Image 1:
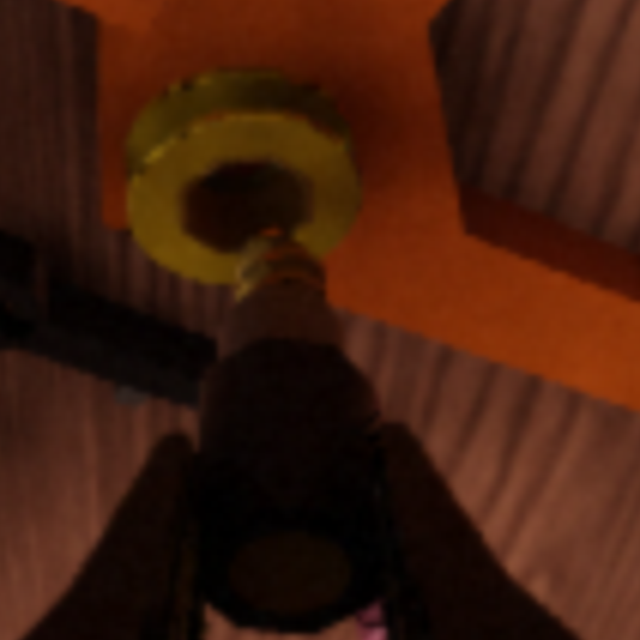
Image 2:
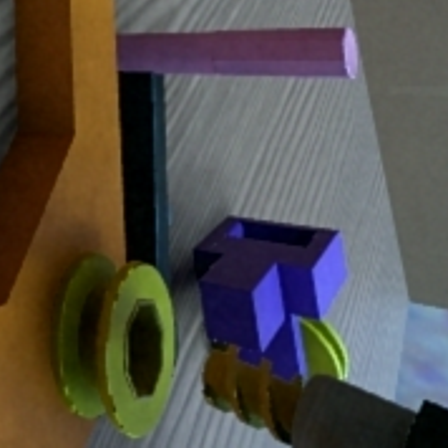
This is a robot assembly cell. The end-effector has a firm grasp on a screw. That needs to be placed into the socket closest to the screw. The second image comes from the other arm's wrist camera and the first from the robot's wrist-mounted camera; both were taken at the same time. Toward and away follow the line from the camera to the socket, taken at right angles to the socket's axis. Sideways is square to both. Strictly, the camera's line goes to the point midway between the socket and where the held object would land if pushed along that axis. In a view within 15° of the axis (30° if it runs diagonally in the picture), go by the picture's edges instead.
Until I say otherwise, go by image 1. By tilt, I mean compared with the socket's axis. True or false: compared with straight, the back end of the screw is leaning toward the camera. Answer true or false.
true
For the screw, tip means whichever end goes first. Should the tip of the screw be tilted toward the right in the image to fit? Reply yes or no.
no
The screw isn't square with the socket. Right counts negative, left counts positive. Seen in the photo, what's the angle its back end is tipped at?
5°
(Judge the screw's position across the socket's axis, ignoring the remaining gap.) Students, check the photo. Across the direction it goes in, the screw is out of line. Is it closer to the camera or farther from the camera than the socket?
Closer
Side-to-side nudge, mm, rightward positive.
-3 mm
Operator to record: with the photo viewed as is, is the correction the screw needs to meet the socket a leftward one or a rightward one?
Leftward
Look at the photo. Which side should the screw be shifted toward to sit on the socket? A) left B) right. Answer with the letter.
A
